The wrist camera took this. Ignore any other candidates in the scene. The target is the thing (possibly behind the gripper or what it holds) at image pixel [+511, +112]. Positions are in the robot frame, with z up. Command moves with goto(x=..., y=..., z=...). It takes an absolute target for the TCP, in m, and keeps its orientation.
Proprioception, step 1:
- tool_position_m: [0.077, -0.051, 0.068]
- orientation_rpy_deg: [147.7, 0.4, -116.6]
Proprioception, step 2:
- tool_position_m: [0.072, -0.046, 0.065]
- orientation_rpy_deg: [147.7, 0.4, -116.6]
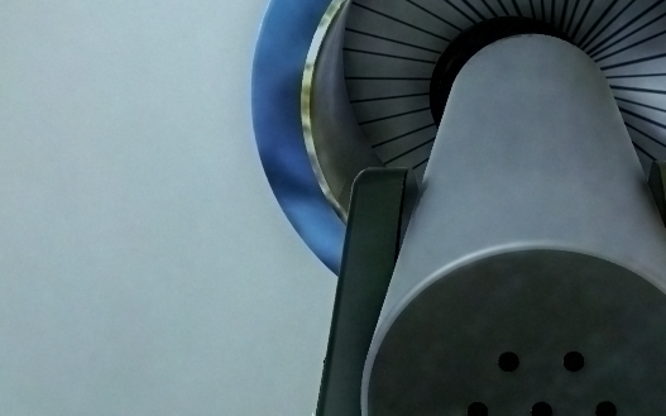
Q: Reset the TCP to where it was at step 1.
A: goto(x=0.077, y=-0.051, z=0.068)
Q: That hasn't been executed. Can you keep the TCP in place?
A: goto(x=0.072, y=-0.046, z=0.065)
